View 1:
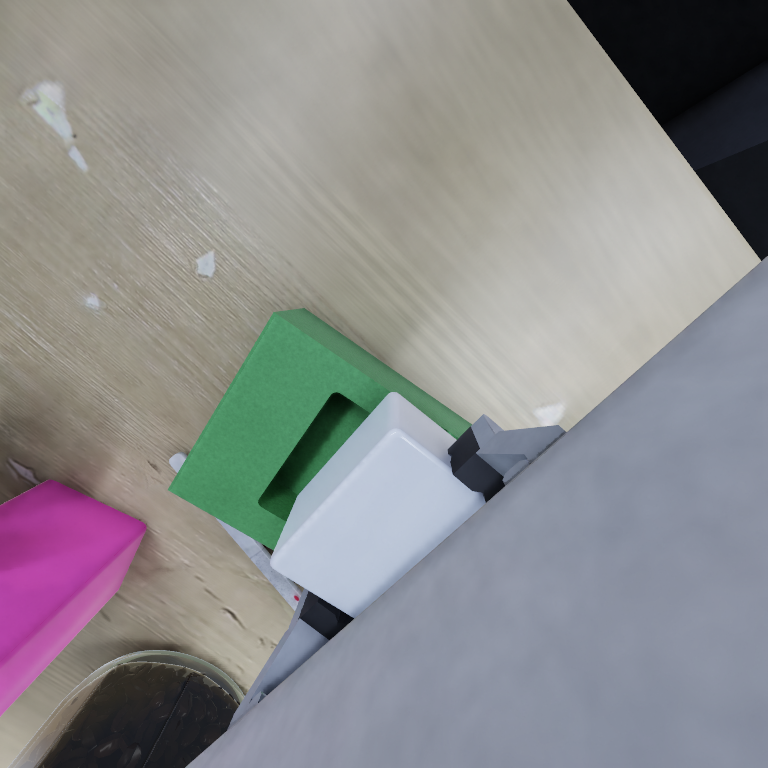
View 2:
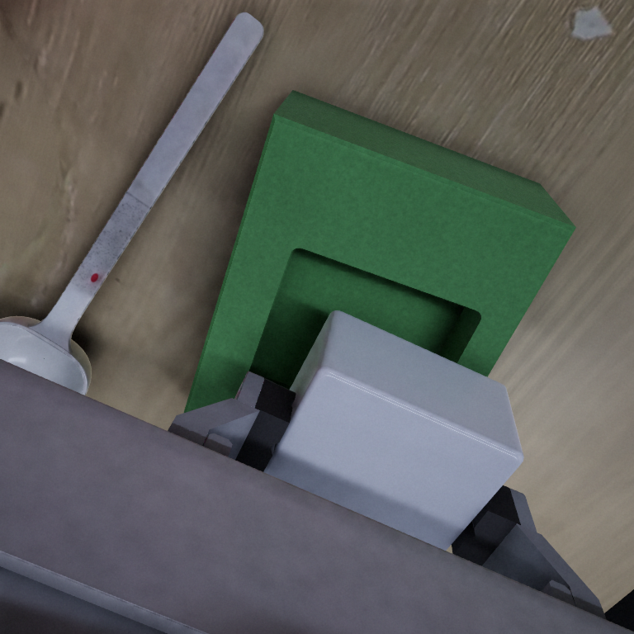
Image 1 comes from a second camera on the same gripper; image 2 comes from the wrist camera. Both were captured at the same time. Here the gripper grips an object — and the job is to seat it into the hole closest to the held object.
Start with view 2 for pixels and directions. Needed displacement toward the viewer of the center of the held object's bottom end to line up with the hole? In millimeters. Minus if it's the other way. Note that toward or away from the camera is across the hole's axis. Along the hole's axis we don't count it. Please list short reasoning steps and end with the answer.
View 2: leading end at x=378, y=415, hole at x=353, y=360
View 1: leading end at x=401, y=491, hole at x=356, y=489
Let g be the gap along the axis, d the offset away from view 2's camera, and s the offset to the right in view 2
s ≈ 7.7 mm
In view 2 it looks 16.1 mm out along the axis: 0.53 g + 0.84 d - 0.03 s = 16.1
In view 1 it looks 16.1 mm across the axis (right is positive): 1.0 d + 0.08 s = 16.1
Solving: g = 6.3 mm, d = 15.5 mm
Final answer: +15.5

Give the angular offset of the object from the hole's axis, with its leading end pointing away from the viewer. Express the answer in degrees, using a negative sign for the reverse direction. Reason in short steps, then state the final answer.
Leading end at x=378, y=415
20 mm back along its center line: x=375, y=461
If it were straight, that would be at x=378, y=460
The difference has a component of 1.3 px away from the viewer
At about 2.82 px/mm, that's 1.3 / 2.82 = 0.5 mm
Its tail end leans asin(0.5 / 20) = 1° that way, so its leading end points toward the viewer
Final answer: -1

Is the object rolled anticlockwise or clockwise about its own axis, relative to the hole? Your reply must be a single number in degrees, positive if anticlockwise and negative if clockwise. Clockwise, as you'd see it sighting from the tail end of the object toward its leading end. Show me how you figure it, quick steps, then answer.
Across its leading end, its midline runs from x=294, y=379 to x=459, y=451
Matched to the hole, that would run from x=291, y=385 to x=463, y=446
So it's rolled about 5° clockwise
Final answer: -5

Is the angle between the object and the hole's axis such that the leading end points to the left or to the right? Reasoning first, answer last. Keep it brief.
Leading end at x=378, y=415
20 mm back along its center line: x=375, y=461
If it were straight, that would be at x=378, y=460
The difference has a component of 3.0 px to the left
At about 3.68 px/mm, that's 3.0 / 3.68 = 0.8 mm
Its tail end leans asin(0.8 / 20) = 2° that way, so its leading end points to the right
Final answer: right

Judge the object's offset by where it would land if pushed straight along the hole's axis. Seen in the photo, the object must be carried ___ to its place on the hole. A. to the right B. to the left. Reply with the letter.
B

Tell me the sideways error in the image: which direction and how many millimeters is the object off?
Right, 7.7 mm
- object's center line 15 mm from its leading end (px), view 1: x=403, y=520
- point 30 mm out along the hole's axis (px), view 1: x=346, y=547
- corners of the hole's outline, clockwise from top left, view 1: x=334, y=389, x=461, y=474, x=375, y=574, x=255, y=503
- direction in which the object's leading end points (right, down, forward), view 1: [0.01, -0.30, 0.95]
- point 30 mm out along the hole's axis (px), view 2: x=350, y=423
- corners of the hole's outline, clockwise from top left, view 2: x=293, y=245, x=484, y=313, x=404, y=457, x=238, y=402
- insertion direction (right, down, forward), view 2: [0.08, -0.47, 0.88]
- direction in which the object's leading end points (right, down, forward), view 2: [0.12, -0.49, 0.86]
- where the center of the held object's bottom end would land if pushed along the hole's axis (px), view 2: x=378, y=403
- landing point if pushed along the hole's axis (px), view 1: x=401, y=481

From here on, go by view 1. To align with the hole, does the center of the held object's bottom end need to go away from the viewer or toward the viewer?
away

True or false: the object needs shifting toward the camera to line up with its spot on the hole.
False
